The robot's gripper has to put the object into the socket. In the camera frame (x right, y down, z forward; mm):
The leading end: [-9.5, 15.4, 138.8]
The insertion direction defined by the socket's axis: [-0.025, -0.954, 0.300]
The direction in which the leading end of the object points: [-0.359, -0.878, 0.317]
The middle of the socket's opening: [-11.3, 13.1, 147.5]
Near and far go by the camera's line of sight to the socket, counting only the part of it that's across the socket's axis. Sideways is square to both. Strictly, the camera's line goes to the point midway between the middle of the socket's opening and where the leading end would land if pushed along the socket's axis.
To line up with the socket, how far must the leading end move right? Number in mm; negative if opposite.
-1.2

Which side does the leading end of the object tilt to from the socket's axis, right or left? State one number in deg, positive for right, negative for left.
-19

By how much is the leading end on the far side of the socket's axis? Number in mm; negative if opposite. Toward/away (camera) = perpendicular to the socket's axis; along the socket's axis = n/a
-7.7

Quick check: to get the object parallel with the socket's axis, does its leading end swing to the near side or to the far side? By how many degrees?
4 degrees to the near side
